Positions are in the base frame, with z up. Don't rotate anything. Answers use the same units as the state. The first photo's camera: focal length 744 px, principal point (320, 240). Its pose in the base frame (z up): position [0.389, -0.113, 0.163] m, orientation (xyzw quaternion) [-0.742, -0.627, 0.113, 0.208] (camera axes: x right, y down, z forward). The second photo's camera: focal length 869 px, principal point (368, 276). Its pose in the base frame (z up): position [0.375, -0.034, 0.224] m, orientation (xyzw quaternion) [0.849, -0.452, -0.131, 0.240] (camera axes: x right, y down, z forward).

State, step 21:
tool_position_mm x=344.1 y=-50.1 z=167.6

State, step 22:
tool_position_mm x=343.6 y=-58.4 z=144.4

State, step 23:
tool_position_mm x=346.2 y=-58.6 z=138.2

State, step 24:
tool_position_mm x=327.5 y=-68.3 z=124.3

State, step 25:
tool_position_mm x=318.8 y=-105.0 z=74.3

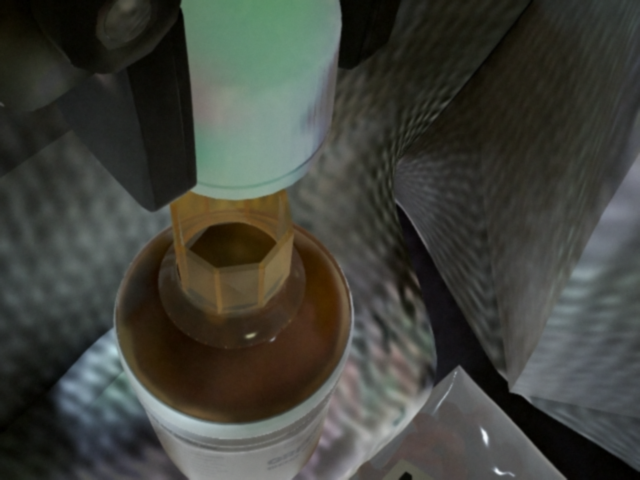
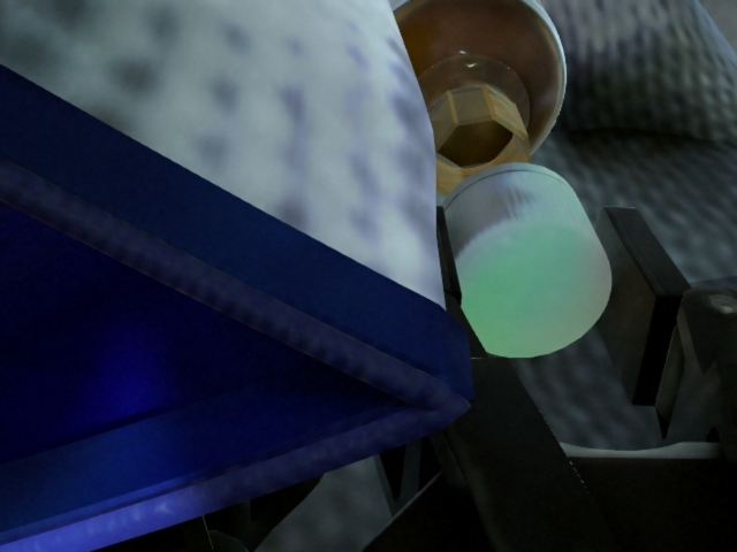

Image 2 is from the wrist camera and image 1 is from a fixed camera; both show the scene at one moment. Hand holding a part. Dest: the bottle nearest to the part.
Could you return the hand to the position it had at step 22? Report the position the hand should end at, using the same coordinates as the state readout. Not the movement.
x=343.6 y=-58.4 z=144.4

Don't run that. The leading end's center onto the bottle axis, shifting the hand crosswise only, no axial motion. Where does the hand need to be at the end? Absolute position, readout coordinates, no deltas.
x=315.9 y=-105.5 z=74.3
